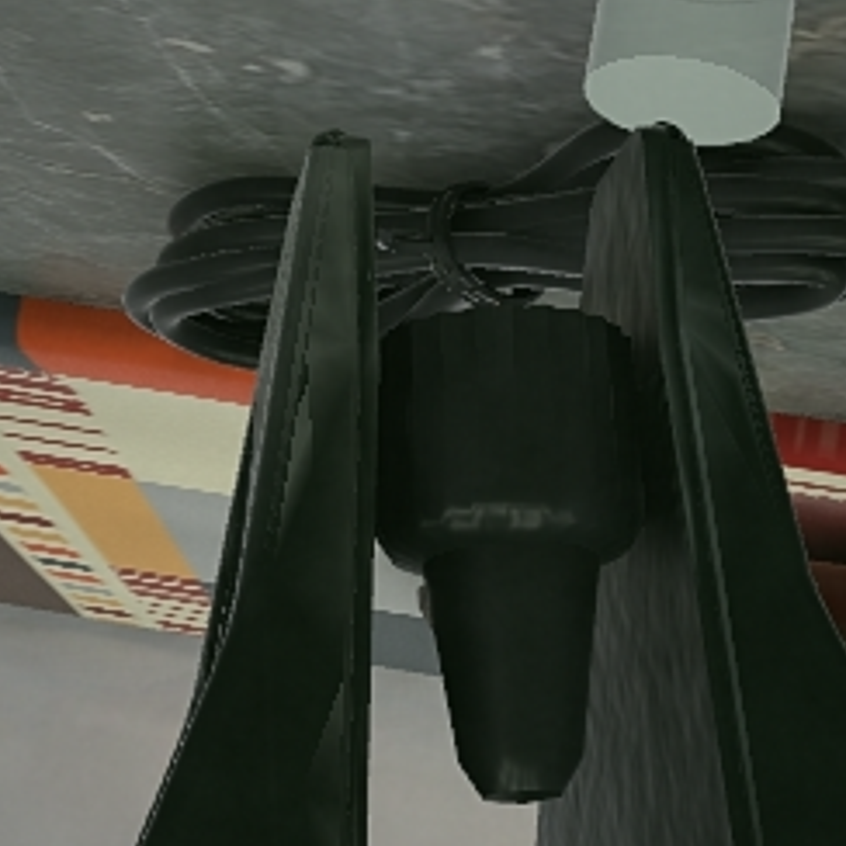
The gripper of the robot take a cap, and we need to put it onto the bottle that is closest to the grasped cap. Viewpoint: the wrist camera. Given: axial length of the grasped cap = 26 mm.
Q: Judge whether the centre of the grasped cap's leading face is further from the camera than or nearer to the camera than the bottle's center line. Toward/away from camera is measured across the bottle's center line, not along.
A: further
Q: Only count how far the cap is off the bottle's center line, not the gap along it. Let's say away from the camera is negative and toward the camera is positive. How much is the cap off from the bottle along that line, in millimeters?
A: -3.4 mm
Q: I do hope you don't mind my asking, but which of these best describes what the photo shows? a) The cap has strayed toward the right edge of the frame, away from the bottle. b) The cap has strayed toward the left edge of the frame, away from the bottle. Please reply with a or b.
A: b
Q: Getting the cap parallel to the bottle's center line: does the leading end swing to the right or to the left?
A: right
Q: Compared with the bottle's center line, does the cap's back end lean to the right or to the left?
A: right
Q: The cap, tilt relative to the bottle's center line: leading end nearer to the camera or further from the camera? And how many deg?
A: further, 2°
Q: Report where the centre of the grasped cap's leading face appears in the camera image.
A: (500, 350)
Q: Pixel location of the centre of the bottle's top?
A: (682, 102)
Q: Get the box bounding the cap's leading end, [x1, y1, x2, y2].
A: [368, 302, 630, 393]
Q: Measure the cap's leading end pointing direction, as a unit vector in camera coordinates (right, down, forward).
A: [-0.06, -0.93, 0.36]
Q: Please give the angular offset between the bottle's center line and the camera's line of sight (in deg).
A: 65°
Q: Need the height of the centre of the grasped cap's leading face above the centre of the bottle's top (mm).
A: 15.9 mm
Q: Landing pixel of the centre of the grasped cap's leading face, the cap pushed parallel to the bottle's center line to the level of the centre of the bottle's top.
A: (543, 104)
